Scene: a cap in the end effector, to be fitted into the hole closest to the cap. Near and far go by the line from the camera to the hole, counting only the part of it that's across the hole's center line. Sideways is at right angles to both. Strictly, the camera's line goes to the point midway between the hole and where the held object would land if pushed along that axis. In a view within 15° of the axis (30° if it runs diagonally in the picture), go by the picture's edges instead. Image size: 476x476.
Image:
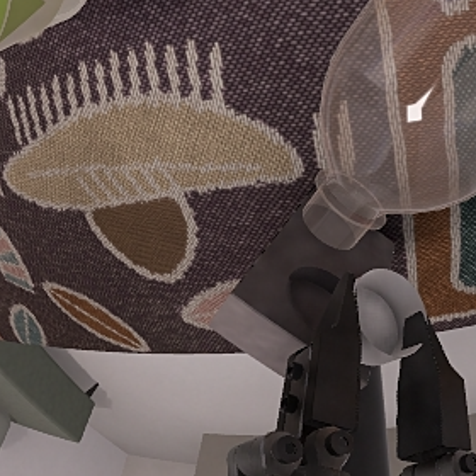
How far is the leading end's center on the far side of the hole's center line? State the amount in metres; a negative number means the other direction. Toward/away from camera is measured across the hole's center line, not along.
-0.002
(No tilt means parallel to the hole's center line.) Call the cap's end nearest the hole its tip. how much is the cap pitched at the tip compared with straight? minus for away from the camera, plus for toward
-15°
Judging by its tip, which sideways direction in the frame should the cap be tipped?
Right
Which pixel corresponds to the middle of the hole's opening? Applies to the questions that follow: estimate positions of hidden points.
[327, 301]
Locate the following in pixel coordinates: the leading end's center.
[366, 324]
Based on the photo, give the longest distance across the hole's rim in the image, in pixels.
91 px
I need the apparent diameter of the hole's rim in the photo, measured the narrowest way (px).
56 px
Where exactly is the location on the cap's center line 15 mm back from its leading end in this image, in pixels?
[391, 311]
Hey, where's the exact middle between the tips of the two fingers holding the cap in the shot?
[381, 290]
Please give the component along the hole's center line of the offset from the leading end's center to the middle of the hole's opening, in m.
0.007 m
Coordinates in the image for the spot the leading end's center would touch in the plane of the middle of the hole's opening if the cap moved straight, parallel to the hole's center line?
[355, 334]
